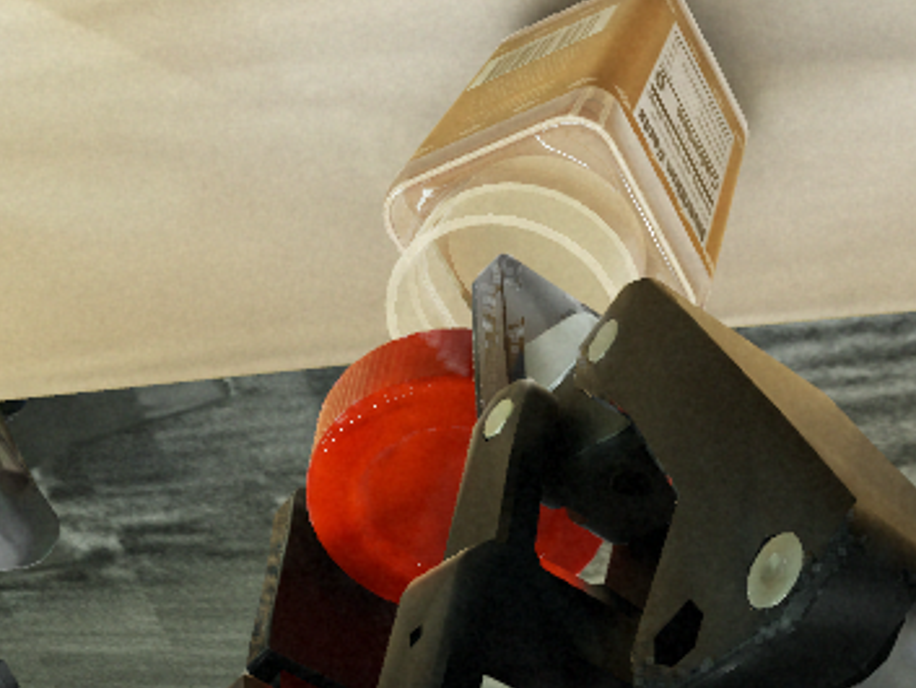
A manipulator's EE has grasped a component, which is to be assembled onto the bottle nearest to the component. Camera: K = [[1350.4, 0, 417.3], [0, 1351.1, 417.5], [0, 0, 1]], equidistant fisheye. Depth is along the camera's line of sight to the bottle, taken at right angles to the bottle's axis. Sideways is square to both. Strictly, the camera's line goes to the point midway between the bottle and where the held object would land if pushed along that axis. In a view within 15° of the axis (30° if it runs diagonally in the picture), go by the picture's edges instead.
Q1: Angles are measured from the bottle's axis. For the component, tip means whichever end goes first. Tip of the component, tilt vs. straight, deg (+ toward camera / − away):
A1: -6°

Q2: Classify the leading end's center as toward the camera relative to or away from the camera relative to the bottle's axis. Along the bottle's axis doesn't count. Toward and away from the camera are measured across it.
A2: Away

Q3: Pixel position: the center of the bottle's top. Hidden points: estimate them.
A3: (505, 327)

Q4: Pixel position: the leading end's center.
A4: (462, 449)

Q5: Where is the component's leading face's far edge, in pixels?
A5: (413, 553)

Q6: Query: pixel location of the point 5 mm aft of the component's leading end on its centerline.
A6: (461, 469)
